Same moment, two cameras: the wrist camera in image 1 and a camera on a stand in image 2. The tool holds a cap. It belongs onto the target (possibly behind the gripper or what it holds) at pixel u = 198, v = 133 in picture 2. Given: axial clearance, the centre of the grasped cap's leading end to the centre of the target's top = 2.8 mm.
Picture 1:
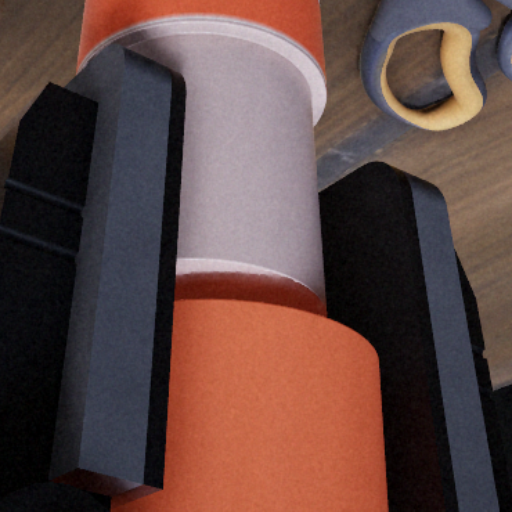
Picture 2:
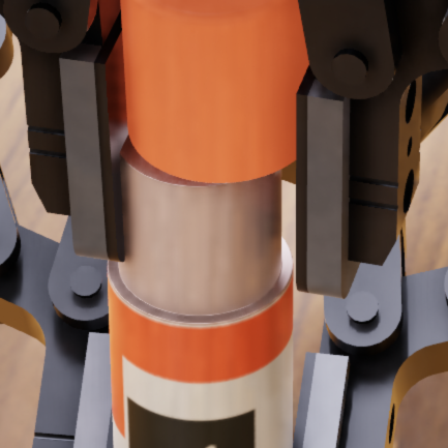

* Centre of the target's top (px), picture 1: [195, 318]
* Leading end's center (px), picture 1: [227, 359]
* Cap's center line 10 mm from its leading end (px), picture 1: [223, 479]
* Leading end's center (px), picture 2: [223, 122]
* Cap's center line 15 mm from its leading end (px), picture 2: [219, 38]
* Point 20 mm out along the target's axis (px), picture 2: [196, 19]
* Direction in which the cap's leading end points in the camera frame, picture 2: [0.01, 0.75, 0.67]
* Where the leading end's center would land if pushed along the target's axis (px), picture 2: [223, 138]
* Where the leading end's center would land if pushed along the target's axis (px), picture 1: [227, 328]
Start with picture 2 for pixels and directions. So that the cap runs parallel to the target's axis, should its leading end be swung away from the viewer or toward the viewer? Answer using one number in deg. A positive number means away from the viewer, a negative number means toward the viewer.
-1
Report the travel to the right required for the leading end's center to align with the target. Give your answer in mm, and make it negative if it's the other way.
-3.6
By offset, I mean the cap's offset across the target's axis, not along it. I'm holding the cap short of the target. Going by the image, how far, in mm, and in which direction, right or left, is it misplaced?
3.6 mm, right
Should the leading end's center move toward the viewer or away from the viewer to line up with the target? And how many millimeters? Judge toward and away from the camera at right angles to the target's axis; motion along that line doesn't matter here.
1.1 mm away
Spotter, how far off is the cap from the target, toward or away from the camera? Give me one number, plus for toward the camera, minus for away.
+1.1 mm
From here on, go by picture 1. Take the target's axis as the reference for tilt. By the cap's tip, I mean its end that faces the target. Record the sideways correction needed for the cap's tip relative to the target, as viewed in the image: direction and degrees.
Left, 2°
